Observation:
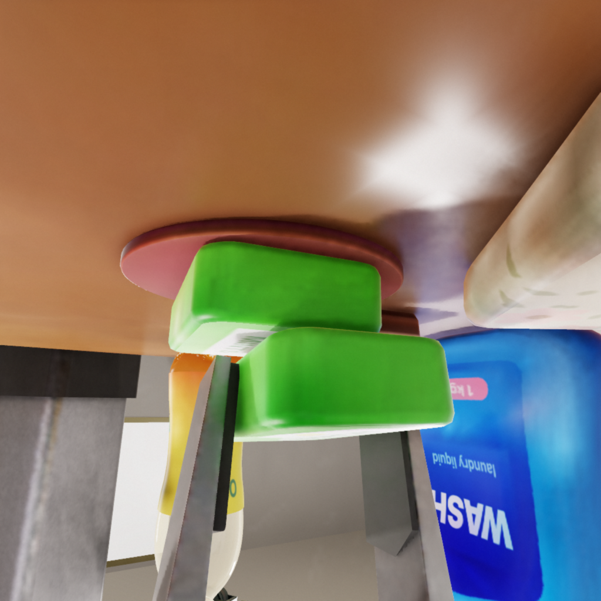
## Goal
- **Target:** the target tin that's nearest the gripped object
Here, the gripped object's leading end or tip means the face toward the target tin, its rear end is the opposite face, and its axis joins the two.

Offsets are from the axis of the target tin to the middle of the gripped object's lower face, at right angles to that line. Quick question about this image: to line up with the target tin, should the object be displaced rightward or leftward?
It should be displaced leftward.
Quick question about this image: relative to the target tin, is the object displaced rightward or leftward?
It's displaced rightward.
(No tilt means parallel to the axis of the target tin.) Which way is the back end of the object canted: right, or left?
It's canted right.
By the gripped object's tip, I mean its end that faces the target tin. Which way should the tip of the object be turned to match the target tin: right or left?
Right
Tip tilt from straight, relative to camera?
7° away from the camera.
